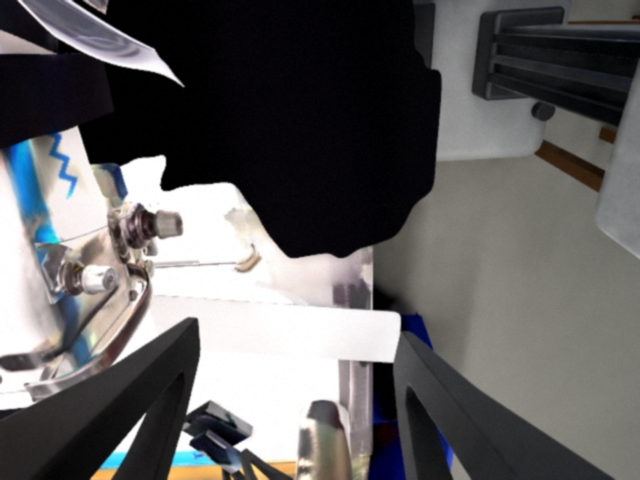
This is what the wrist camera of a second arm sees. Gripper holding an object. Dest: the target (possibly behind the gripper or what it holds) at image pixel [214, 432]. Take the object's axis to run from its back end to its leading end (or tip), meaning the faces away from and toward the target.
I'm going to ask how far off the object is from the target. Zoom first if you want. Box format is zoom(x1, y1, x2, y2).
zoom(130, 320, 290, 480)
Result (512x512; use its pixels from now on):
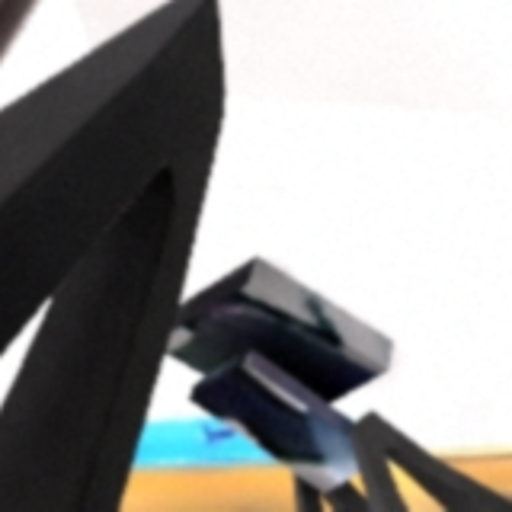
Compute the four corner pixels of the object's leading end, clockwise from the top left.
(194, 382), (246, 343), (386, 443), (332, 479)
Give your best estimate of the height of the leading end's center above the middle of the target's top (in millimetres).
17 mm
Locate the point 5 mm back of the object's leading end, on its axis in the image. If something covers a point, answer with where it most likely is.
(287, 424)
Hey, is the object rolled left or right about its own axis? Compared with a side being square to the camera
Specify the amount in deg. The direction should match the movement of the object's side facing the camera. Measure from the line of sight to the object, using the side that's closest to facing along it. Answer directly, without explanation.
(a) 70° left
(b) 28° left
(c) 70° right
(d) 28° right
d
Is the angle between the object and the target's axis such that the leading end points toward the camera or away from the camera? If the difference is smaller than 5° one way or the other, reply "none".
none
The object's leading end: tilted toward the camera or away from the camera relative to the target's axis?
Away
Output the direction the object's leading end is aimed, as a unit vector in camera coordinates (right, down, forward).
[0.06, -0.41, 0.91]
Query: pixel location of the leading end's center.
(291, 413)
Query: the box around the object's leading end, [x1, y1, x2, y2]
[194, 343, 386, 479]
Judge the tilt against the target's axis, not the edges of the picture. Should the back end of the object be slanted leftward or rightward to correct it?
It should be slanted rightward.
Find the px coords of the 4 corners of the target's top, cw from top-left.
(151, 346), (243, 280), (387, 371), (295, 431)
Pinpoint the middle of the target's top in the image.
(270, 359)
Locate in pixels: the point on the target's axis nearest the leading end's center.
(261, 397)
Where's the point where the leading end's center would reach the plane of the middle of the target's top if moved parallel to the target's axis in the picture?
(299, 375)
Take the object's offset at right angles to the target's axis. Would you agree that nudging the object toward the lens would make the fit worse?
No
